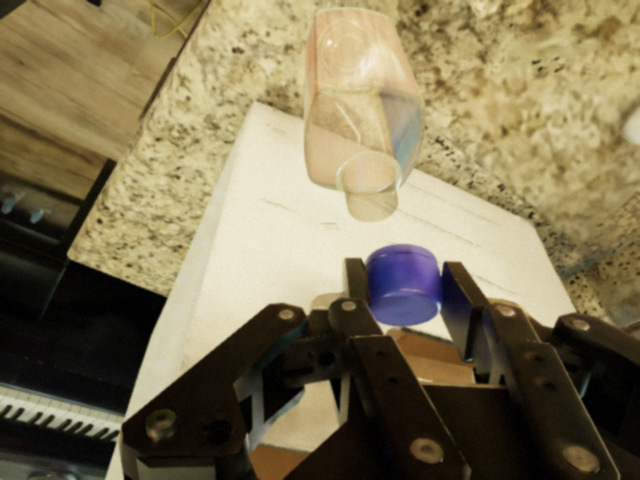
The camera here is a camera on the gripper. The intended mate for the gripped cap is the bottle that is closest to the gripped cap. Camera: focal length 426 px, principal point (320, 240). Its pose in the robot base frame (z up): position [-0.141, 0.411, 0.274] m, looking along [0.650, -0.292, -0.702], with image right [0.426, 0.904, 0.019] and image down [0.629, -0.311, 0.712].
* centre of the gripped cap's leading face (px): (399, 264)
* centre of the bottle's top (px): (372, 204)
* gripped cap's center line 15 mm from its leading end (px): (402, 296)
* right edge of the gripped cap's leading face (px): (437, 260)
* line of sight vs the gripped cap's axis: 56 degrees
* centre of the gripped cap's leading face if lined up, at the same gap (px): (380, 254)
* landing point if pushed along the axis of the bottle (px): (389, 214)
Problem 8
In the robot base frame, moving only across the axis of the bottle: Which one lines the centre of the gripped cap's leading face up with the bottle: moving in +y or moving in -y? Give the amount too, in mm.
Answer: 5.1 mm -y
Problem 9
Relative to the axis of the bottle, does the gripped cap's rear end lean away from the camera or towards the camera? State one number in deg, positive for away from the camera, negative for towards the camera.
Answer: 7
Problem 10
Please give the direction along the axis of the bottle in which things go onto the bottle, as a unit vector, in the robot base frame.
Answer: [0.00, 0.00, -1.00]
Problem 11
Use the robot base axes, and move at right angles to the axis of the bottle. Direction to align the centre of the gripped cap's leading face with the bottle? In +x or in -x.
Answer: -x
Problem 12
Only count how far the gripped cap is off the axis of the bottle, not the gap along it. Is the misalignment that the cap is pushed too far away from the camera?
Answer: Yes
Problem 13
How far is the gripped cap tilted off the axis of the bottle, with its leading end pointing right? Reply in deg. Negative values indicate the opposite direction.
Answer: 5
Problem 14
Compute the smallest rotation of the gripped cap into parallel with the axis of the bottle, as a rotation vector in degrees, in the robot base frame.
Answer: [-6, -5, 0]
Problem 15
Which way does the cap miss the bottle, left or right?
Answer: right
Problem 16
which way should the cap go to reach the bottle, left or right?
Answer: left
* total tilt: 8 degrees
